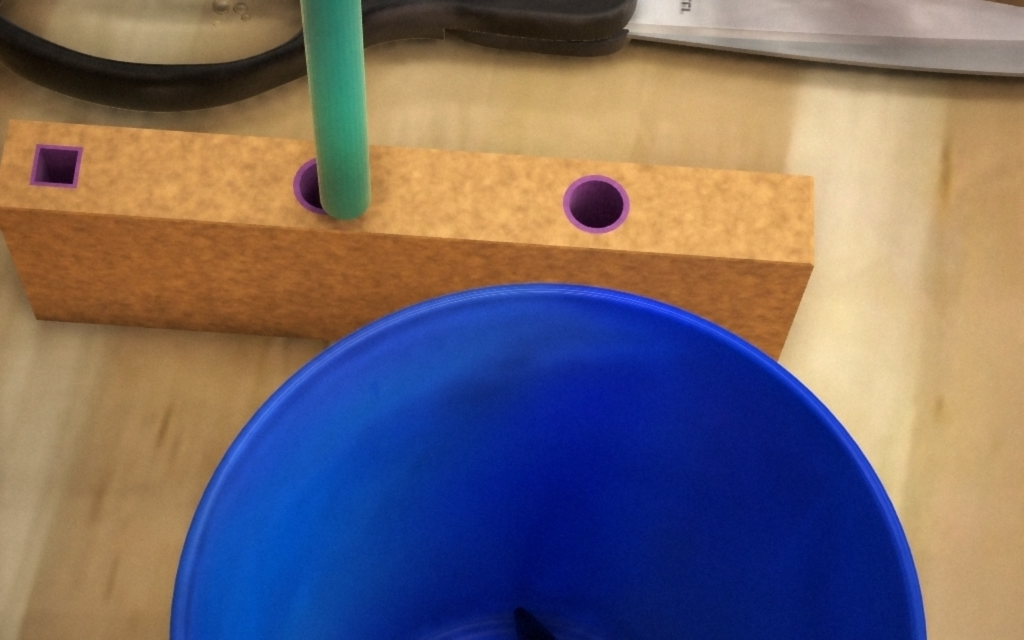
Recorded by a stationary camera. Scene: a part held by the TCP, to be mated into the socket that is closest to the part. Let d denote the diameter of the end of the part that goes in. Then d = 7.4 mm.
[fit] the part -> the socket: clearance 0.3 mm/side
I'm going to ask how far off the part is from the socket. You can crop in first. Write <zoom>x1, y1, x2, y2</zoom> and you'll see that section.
<zoom>270, 110, 470, 310</zoom>
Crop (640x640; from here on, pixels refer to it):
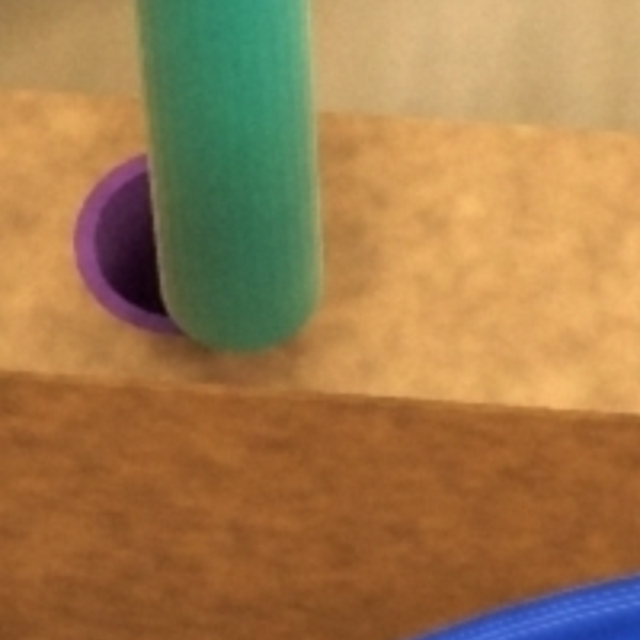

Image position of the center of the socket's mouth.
[181, 240]

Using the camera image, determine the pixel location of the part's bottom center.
[242, 296]

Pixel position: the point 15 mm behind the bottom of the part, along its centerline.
[231, 136]

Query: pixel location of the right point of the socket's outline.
[269, 234]

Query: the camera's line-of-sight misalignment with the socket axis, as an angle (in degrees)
29 degrees

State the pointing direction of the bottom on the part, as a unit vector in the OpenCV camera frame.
[-0.04, 0.41, 0.91]

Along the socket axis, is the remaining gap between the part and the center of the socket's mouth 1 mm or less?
no

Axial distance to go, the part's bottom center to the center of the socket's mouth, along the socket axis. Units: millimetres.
2.7 mm

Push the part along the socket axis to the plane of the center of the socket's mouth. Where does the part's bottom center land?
[244, 324]

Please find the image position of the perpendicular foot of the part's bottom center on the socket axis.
[179, 212]

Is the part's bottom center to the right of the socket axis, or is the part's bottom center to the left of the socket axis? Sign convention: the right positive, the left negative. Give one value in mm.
2.6

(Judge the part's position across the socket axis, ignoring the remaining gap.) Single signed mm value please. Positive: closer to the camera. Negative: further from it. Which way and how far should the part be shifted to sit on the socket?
-4.6
